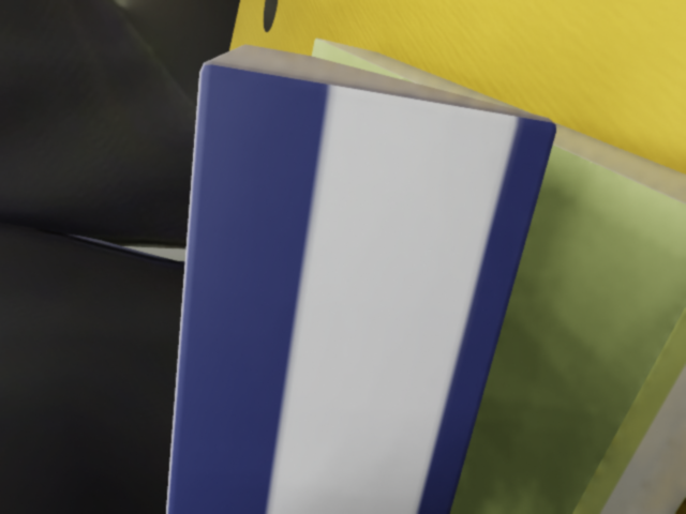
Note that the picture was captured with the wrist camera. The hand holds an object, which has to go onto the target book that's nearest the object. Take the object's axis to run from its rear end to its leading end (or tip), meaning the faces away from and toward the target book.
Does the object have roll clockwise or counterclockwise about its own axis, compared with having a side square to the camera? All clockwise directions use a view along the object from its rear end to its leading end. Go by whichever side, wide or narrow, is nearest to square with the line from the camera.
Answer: clockwise

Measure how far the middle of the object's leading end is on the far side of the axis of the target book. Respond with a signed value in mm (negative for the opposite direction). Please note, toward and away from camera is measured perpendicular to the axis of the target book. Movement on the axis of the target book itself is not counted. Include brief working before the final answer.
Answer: Leading end at (317, 295), target book at (366, 263)
Gap along the axis ≈ 34.1 mm
Pushed straight on, it lands at (401, 298)
Its miss has a component of 36.9 px toward the camera
Scale that way ≈ 1.16 px/mm
Offset = 36.9 / 1.16 = 31.8 mm
Answer: -31.8

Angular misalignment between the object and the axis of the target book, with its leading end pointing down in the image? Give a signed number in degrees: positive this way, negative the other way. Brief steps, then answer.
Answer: Leading end at (317, 295)
30 mm back along its center line: (232, 288)
If it were straight, that would be at (233, 293)
The difference has a component of 4.1 px up in the image
At about 2.96 px/mm, that's 4.1 / 2.96 = 1.4 mm
Its rear end leans asin(1.4 / 30) = 3° that way, so its leading end points down in the image
Answer: 3

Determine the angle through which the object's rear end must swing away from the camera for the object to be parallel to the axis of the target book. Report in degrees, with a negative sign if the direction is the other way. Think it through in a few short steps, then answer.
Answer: If it were straight, the object would be seen about 68° from end-on
It's seen about 81° from end-on
Its rear end leans 81 - 68 = 13° away from the camera, so its leading end points toward the camera
Answer: -13

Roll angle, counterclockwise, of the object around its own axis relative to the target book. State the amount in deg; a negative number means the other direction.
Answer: 5

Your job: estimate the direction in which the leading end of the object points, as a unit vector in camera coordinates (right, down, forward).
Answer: [0.98, 0.10, 0.20]

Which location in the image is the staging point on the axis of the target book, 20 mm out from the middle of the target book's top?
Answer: (323, 260)
